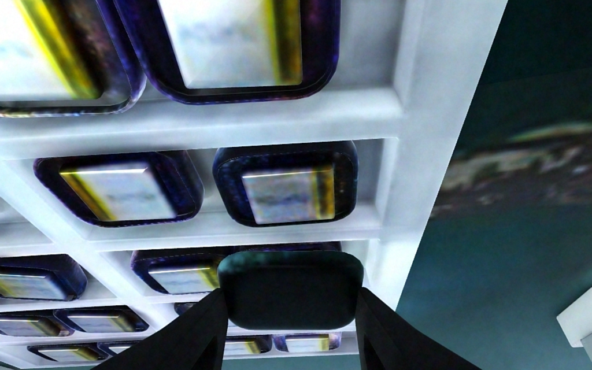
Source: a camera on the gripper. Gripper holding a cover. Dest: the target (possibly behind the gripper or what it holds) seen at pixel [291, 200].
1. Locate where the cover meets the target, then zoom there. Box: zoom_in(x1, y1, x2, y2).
zoom_in(190, 120, 440, 370)
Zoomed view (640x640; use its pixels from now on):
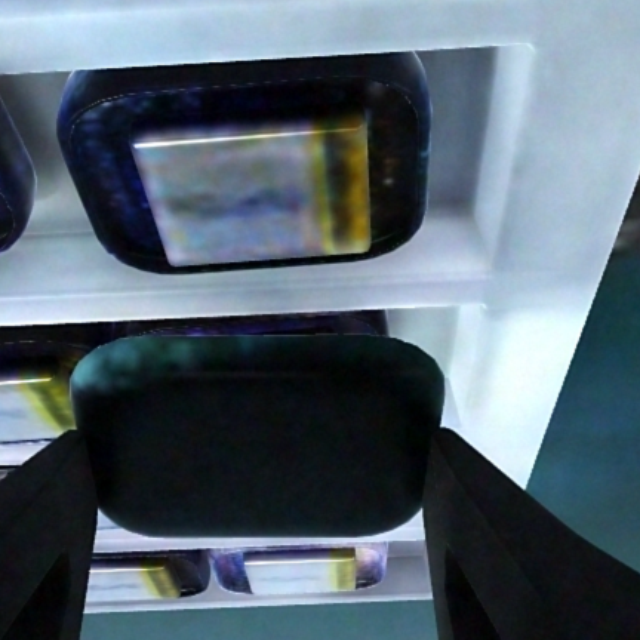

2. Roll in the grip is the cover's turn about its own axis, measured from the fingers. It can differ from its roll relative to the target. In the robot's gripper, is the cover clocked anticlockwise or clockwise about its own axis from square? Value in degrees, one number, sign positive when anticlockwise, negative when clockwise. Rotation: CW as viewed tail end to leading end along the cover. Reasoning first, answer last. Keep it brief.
Across its leading end, its midline runs from (80,440) to (437,437)
Square in the fingers, that would run from (80,440) to (437,437)
So it's rolled about 0°
So: 0

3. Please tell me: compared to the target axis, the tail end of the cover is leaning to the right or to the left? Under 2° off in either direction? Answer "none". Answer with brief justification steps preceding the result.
Leading end at (258,438)
10 mm back along its center line: (257,508)
If it were straight, that would be at (259,517)
The difference has a component of 1.7 px to the left
At about 8.27 px/mm, that's 1.7 / 8.27 = 0.2 mm
Its tail end leans asin(0.2 / 10) = 1° that way, so its leading end points to the right
So: none

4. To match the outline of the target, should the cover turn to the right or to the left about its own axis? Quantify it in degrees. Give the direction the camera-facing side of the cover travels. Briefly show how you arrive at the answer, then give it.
Across its leading end, its midline runs from (80,440) to (437,437)
Matched to the target, that would run from (83,450) to (438,426)
So it's rolled about 6° to the right
So: Left, 6°

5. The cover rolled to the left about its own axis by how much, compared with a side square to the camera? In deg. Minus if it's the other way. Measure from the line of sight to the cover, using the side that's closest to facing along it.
2

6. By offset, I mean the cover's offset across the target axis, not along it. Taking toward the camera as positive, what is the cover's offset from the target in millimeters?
-19.2 mm

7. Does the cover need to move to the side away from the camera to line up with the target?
No

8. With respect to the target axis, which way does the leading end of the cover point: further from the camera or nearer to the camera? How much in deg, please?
Further, 13°
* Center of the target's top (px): (258,205)
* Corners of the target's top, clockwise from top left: (125,145), (368,124), (372,256), (168,272)
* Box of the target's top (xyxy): [125, 124, 372, 272]
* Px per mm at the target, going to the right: 7.6
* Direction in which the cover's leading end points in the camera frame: [0.00, -0.58, 0.82]
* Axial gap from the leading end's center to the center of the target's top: 23.3 mm
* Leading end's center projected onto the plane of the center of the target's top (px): (257,287)
